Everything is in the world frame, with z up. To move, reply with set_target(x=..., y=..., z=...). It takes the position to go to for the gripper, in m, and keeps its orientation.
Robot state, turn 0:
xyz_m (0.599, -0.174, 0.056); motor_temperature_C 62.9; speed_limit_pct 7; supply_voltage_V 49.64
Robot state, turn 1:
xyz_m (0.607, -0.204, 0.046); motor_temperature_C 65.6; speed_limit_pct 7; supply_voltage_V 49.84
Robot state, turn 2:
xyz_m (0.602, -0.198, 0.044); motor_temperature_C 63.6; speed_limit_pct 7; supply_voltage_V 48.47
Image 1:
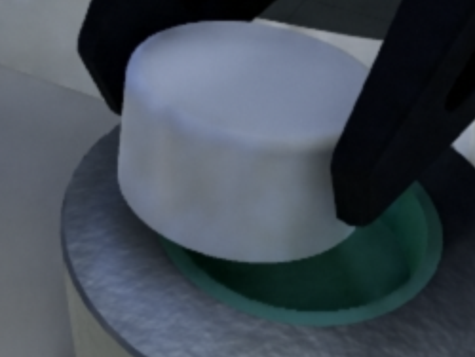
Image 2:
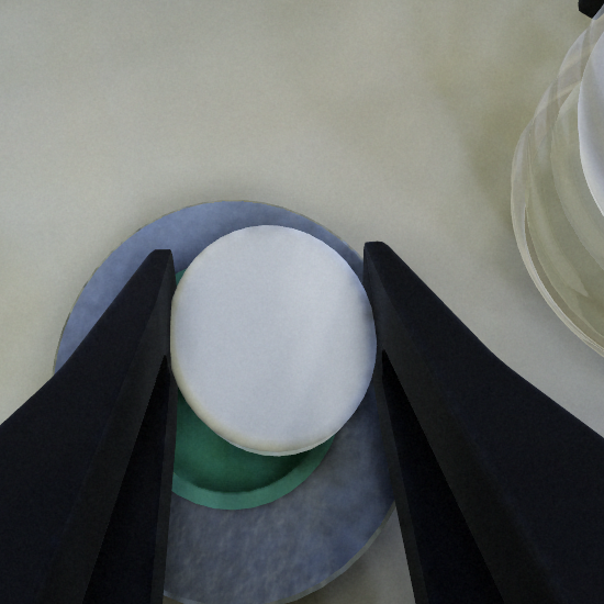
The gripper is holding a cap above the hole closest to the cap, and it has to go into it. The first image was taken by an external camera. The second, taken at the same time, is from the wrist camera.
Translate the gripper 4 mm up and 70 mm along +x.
set_target(x=0.672, y=-0.198, z=0.048)

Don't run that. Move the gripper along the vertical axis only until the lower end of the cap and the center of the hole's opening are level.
set_target(x=0.602, y=-0.198, z=0.041)
